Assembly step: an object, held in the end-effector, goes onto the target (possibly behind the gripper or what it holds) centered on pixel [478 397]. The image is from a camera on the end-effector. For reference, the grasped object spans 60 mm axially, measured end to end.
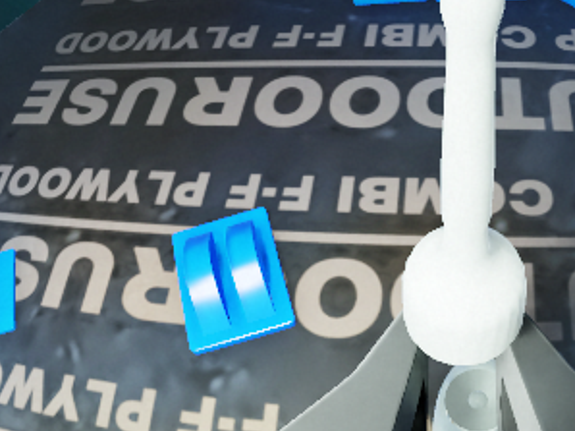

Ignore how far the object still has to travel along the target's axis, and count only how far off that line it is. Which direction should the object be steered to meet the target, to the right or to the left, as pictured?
It should be steered to the right.
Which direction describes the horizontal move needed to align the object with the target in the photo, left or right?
Right
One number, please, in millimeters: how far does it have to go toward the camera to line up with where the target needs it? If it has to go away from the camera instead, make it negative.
+3.0 mm
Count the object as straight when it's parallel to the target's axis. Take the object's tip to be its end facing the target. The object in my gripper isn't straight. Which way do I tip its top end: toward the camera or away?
Toward the camera.
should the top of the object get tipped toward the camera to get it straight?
yes
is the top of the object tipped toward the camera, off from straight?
no
